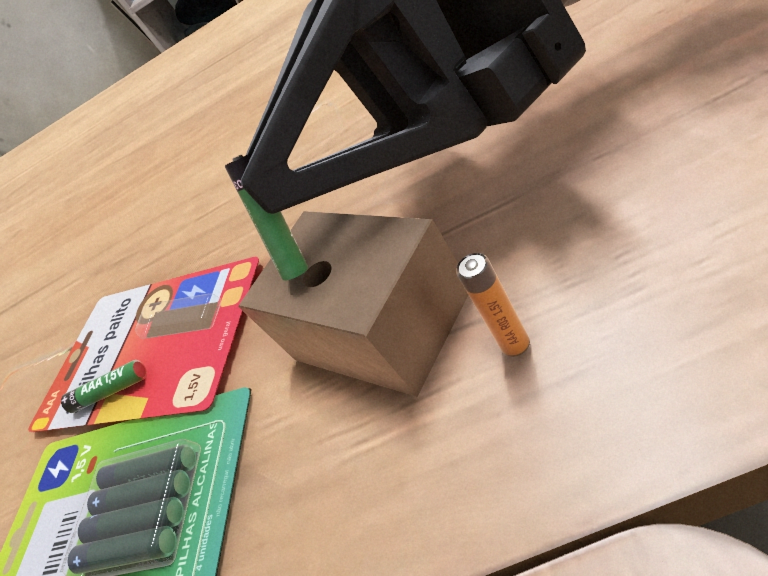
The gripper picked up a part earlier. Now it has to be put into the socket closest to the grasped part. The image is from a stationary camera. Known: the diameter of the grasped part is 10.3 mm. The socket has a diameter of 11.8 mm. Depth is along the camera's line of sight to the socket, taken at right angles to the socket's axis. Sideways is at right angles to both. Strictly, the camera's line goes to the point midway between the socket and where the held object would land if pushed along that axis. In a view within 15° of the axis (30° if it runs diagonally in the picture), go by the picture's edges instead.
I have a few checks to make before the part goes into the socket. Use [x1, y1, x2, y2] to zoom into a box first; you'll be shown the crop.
[210, 180, 370, 340]
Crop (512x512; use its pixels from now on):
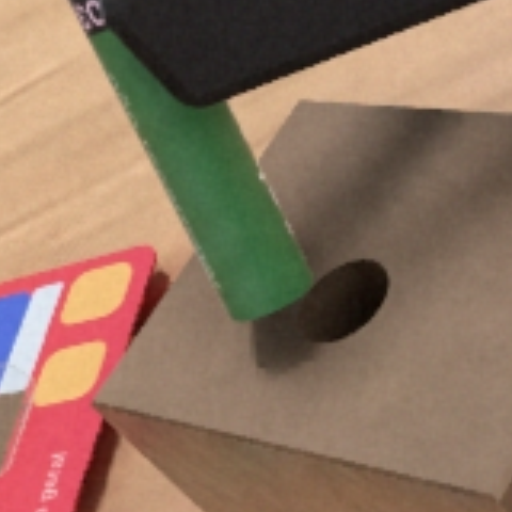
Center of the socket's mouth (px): [342, 301]
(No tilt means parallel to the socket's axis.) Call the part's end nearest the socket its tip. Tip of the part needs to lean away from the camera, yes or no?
Yes
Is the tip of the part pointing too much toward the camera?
Yes
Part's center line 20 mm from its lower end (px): [192, 137]
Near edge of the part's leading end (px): [285, 308]
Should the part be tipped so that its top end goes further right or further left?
left
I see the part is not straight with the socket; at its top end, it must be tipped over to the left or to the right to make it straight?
It must be tipped to the left.
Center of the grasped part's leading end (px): [274, 301]
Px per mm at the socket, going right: 9.0
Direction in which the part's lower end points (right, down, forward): [0.39, 0.87, 0.31]
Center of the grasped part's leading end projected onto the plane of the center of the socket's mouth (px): [296, 327]
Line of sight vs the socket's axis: 53°
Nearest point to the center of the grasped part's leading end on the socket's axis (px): [320, 274]
